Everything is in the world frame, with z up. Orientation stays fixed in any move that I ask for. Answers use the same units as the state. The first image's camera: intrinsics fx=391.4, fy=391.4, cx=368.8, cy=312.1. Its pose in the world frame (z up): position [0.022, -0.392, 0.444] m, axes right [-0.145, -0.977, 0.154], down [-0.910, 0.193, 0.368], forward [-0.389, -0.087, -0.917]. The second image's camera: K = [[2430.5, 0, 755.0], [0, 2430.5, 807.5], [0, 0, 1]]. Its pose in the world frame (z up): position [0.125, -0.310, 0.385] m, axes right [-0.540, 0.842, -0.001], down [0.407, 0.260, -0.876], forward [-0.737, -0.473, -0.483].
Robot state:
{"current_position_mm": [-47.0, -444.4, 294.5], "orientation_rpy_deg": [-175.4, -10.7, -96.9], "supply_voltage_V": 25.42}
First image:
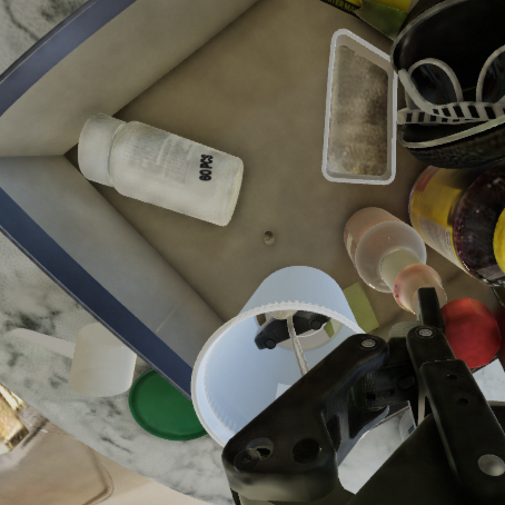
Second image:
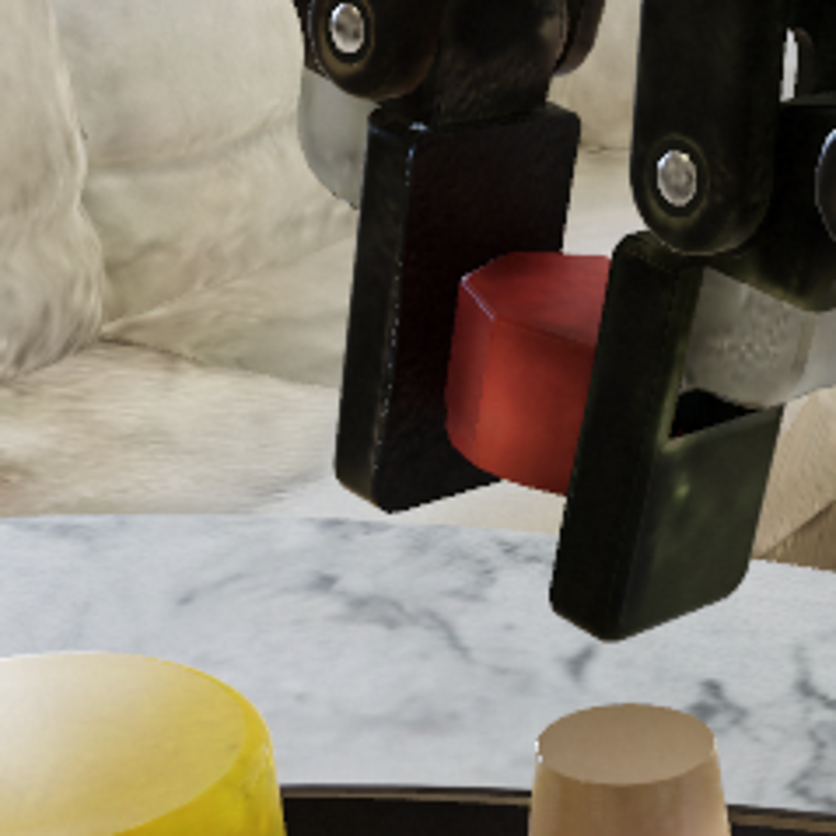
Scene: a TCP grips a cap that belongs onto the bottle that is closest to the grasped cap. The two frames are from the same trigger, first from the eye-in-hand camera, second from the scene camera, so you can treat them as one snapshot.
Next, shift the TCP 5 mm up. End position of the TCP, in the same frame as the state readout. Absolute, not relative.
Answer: [-47.0, -444.4, 299.5]
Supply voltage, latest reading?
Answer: 25.42 V
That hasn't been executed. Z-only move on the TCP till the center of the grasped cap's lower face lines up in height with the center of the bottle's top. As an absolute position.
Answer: [-47.0, -444.4, 264.0]
